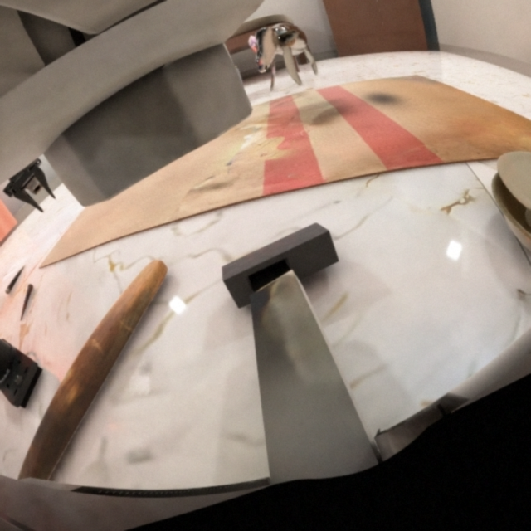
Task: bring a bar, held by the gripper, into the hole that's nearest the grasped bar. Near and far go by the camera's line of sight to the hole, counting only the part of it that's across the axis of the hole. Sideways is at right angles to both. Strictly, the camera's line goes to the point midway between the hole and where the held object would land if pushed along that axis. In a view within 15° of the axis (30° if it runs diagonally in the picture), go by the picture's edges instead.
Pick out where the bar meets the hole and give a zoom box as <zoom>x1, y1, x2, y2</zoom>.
<zoom>170, 200, 380, 410</zoom>
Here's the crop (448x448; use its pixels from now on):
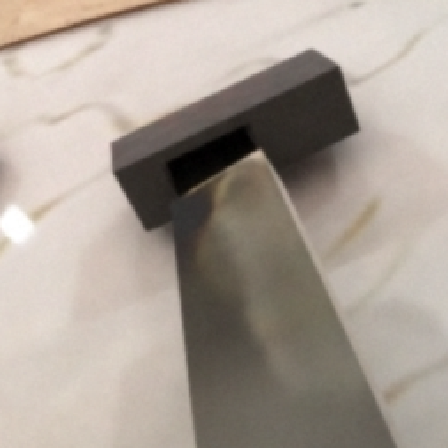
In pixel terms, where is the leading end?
[226, 192]
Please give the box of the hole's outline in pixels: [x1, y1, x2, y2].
[160, 122, 264, 199]
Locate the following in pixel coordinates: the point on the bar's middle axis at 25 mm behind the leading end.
[237, 232]
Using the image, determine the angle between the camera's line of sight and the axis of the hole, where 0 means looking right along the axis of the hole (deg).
26.0
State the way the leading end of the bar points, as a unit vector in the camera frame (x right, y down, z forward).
[-0.10, -0.38, 0.92]
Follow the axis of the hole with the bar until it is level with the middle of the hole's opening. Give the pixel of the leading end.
[212, 162]
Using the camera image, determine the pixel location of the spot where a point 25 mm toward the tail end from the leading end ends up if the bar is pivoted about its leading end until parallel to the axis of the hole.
[244, 230]
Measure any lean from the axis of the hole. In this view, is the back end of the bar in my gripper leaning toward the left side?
Yes
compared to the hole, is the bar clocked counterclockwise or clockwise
counterclockwise
